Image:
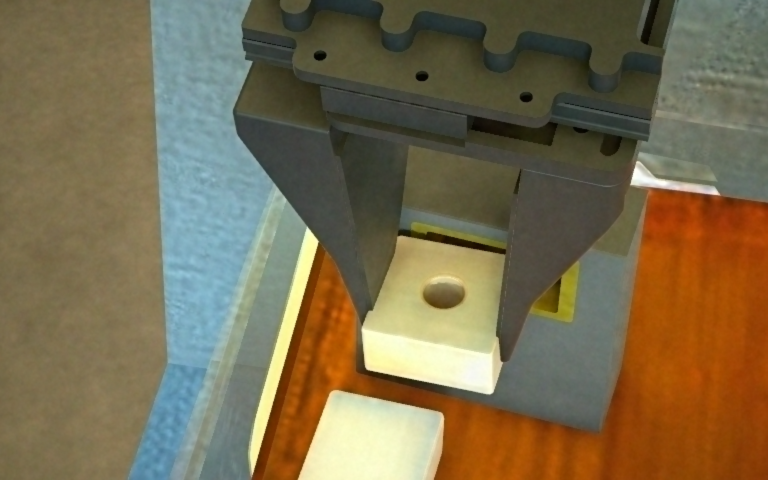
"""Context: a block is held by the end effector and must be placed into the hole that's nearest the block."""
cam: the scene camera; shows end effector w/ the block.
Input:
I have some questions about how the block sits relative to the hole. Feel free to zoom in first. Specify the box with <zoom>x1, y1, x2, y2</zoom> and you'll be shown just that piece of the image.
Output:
<zoom>260, 70, 650, 460</zoom>
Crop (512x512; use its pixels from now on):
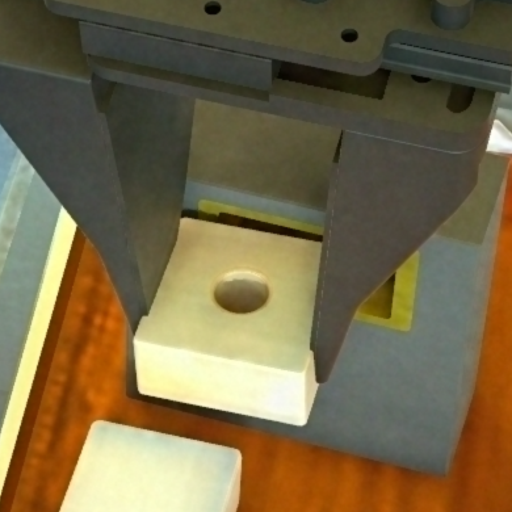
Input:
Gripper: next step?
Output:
Swing the block's back end 2 degrees to the left and 4 degrees nearer to the camera, pivoting on its leading end. Roll it 3 degrees clockwise, as seen from its back end. Shift the block 7 mm to the right. Then push it straight in.
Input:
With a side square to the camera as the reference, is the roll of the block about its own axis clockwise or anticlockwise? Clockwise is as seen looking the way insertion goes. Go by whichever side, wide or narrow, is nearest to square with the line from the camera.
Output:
anticlockwise
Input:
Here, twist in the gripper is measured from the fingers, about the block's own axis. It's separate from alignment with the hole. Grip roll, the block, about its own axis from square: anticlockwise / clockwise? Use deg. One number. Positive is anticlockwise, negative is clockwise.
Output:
3
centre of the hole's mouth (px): (305, 265)
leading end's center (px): (263, 257)
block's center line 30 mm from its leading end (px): (218, 385)
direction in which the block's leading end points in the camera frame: [0.28, -0.73, 0.63]
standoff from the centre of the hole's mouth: 1 mm
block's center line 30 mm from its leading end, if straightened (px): (214, 375)
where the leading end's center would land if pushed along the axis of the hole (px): (266, 251)
